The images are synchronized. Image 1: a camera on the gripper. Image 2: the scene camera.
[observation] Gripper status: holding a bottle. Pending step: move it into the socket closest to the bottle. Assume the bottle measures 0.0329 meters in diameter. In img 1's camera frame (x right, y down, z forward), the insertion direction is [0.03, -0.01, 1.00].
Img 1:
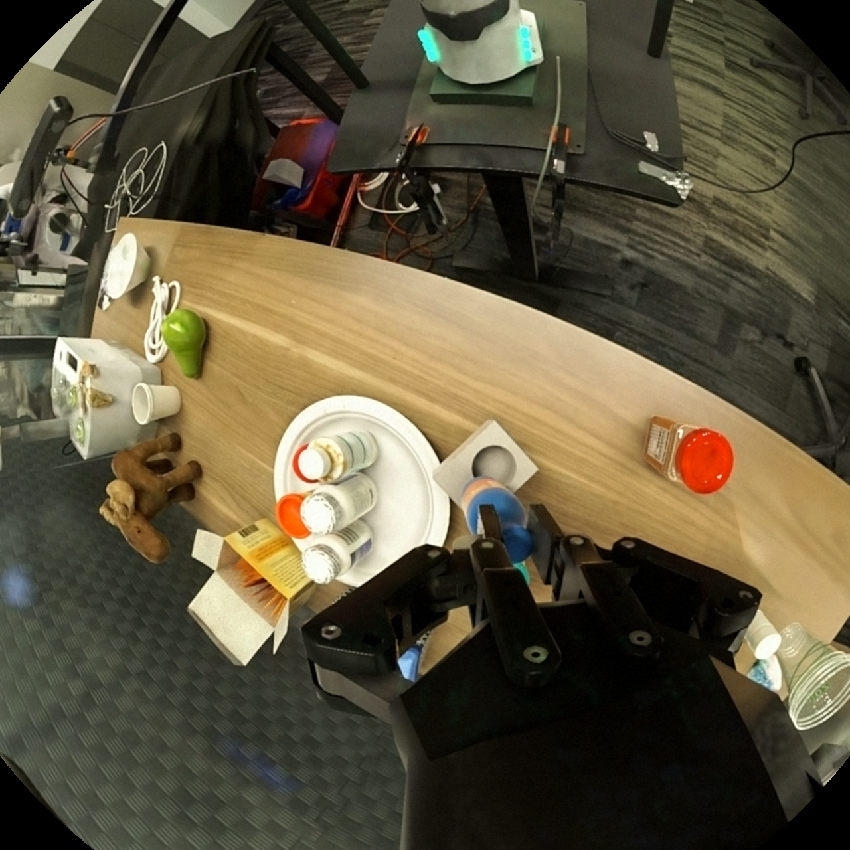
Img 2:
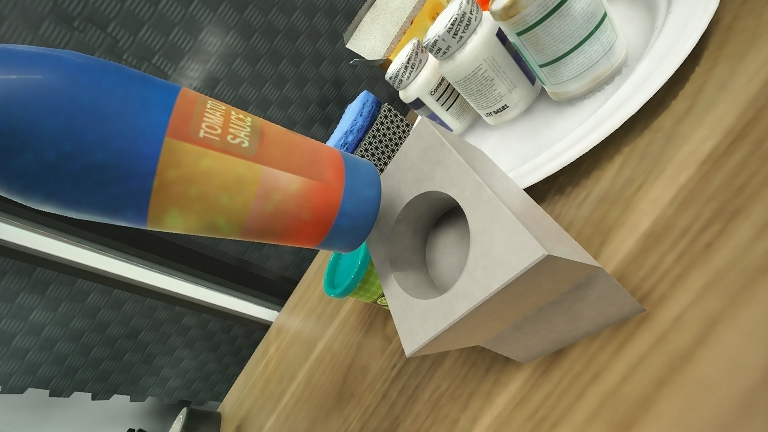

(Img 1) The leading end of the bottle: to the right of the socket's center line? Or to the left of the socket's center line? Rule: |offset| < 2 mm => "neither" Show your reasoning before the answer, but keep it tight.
Leading end at x=483, y=498, socket at x=494, y=467
Gap along the axis ≈ 14.8 mm
Pushed straight in, it lands at x=480, y=494
Its miss has a component of 12.9 px to the left
Scale that way ≈ 1.32 px/mm
Offset = 12.9 / 1.32 = 9.8 mm
Answer: left
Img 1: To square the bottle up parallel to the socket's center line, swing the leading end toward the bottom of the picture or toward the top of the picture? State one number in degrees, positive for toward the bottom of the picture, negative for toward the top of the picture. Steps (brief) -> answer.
Leading end at x=483, y=498
50 mm back along its center line: x=494, y=515
If it were straight, that would be at x=494, y=516
The difference has a component of 1.4 px toward the top of the picture
At about 1.66 px/mm, that's 1.4 / 1.66 = 0.8 mm
Its tail end leans asin(0.8 / 50) = 1° that way, so its leading end points toward the bottom of the picture
Answer: -1
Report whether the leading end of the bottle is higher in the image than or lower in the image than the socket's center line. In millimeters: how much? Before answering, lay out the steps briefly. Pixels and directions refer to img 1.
Leading end at x=483, y=498, socket at x=494, y=467
Gap along the axis ≈ 14.8 mm
Pushed straight in, it lands at x=480, y=494
Its miss has a component of 26.6 px toward the bottom of the picture
Scale that way ≈ 1.32 px/mm
Offset = 26.6 / 1.32 = 20.2 mm
Answer: lower, 20.2 mm
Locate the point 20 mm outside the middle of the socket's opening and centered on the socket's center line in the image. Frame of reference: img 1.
x=498, y=471
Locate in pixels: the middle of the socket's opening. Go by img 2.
x=423, y=243
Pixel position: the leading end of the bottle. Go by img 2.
x=354, y=206
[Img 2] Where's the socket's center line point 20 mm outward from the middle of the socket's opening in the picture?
x=371, y=233
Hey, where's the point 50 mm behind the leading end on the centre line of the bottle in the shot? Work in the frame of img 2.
x=172, y=160
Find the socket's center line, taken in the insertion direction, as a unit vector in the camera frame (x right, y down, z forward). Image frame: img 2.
[0.78, 0.19, 0.59]
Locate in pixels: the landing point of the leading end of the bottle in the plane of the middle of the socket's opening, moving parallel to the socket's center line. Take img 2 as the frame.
x=387, y=214
